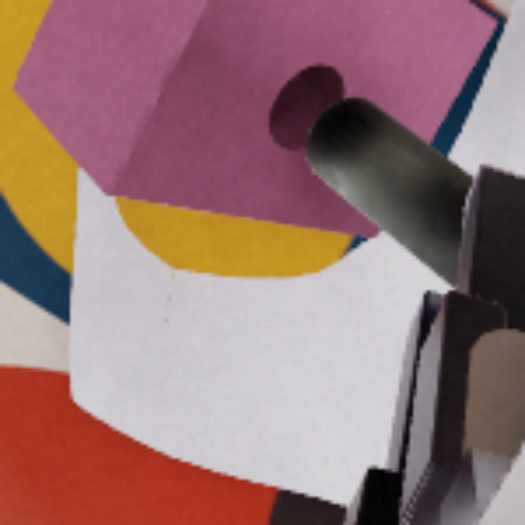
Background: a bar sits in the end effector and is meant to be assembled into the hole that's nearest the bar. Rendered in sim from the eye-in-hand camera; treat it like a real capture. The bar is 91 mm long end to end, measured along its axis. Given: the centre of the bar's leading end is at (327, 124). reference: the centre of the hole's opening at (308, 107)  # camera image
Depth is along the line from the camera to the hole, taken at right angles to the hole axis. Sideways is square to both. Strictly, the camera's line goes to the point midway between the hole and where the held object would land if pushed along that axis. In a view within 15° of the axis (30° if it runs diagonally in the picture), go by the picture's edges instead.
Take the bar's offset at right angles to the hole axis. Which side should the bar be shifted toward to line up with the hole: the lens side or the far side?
the lens side

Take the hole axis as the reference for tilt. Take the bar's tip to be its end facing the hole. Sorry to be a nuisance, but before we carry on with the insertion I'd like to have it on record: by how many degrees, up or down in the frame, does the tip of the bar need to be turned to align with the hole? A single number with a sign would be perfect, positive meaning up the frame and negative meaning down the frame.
-2°

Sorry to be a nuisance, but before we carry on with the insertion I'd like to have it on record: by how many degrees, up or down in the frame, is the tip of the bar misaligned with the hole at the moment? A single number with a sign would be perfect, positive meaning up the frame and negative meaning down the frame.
+2°

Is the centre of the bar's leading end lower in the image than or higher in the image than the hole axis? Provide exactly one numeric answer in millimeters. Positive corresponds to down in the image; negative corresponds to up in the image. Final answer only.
0.4

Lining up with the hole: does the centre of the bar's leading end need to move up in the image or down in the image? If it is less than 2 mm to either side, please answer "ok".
ok
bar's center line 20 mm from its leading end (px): (409, 189)
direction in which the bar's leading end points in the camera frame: [-0.71, -0.52, 0.47]
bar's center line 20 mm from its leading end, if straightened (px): (408, 183)
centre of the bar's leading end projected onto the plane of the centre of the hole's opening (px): (311, 113)
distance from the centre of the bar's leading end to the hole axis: 1.8 mm
